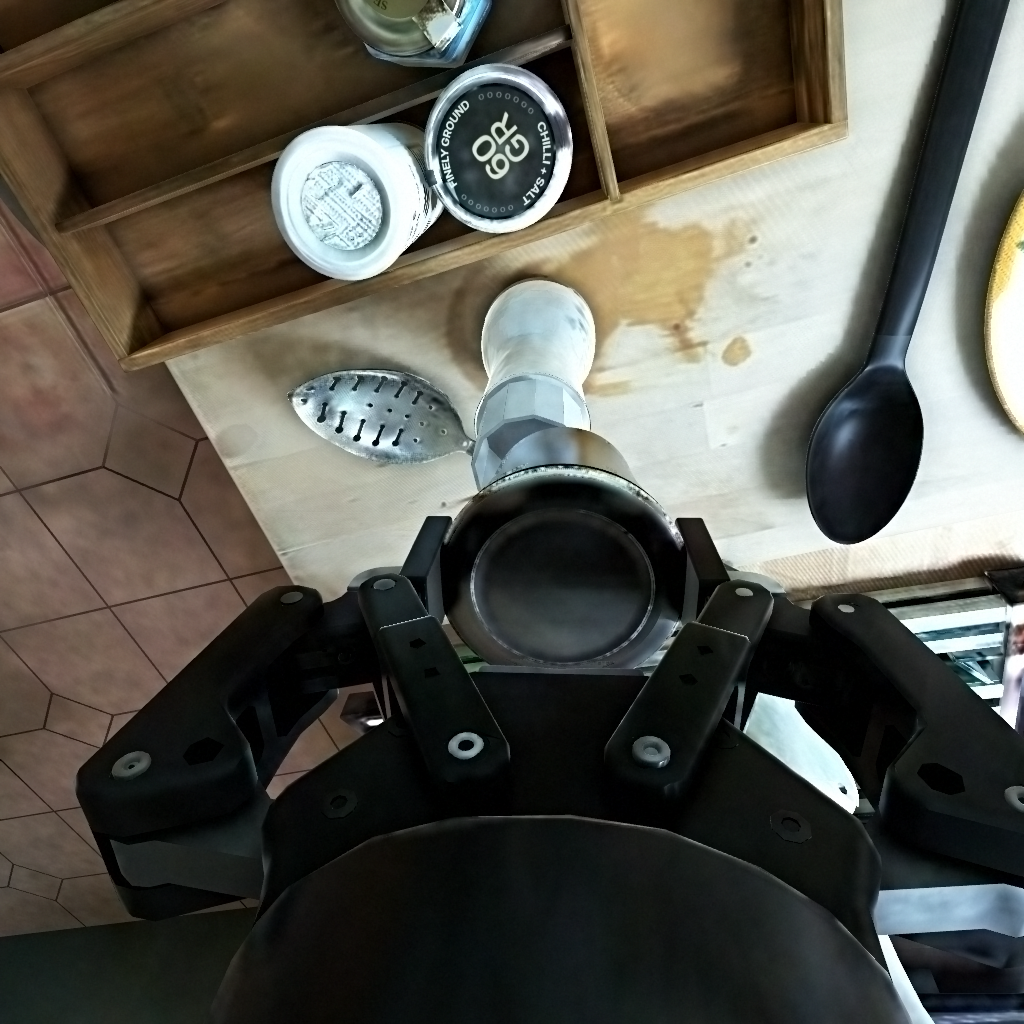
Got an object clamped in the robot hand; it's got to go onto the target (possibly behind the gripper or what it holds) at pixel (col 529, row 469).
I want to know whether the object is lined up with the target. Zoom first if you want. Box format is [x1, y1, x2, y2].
[340, 330, 710, 700]
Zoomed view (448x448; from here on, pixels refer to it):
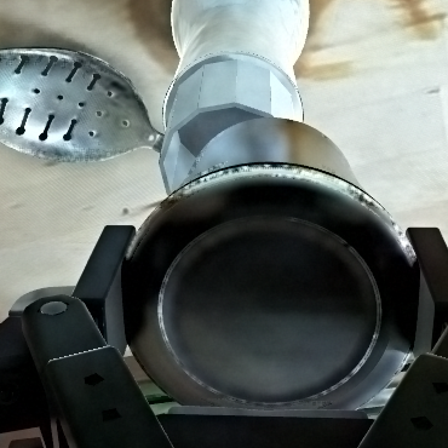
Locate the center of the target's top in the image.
[229, 168]
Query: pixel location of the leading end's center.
[270, 198]
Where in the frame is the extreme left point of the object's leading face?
[185, 196]
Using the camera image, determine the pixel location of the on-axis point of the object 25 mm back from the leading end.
[269, 238]
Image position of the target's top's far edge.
[229, 228]
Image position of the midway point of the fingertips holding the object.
[269, 255]
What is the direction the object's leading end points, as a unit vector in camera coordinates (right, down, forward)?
[0.08, -0.42, 0.90]
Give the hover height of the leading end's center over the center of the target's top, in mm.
14.9
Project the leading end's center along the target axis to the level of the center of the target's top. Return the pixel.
[269, 173]
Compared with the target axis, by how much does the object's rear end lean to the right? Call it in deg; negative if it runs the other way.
-1
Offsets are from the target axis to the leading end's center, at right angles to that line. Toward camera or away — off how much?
1.6 mm away from the camera.
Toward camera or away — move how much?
1.6 mm toward the camera.
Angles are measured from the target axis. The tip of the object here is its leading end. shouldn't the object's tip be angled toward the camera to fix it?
yes
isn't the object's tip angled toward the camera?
no
